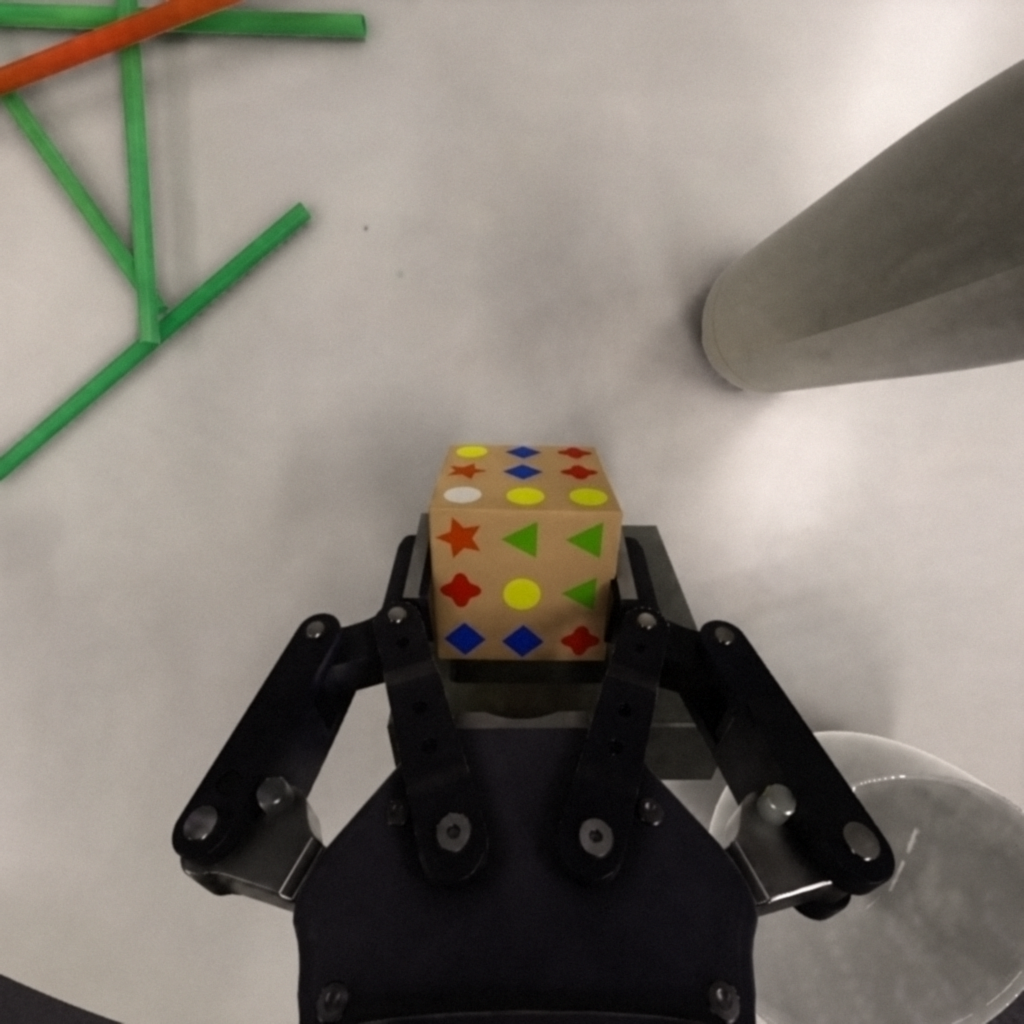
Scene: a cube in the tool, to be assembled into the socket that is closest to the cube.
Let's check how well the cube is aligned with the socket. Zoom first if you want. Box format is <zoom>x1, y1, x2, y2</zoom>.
<zoom>380, 440, 710, 770</zoom>
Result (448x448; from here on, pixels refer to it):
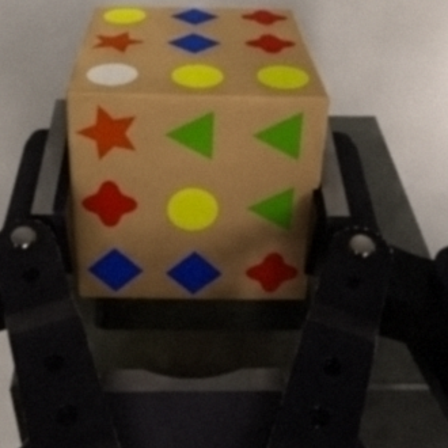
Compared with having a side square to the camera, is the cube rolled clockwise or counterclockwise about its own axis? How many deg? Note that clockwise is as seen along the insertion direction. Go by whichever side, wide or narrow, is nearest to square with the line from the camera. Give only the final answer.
counterclockwise, 1°
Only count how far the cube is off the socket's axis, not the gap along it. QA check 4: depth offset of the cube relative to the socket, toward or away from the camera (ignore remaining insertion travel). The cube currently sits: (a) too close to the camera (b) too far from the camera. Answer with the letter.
a
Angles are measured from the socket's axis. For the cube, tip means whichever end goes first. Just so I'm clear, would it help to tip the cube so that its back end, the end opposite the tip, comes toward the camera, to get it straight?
Yes
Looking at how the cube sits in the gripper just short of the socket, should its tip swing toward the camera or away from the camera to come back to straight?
Its tip should swing 9° away from the camera.
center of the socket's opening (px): [201, 244]
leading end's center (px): [191, 231]
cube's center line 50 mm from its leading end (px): [193, 61]
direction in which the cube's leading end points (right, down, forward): [0.00, 0.89, 0.45]
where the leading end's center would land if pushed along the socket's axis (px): [190, 251]
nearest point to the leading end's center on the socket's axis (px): [202, 224]
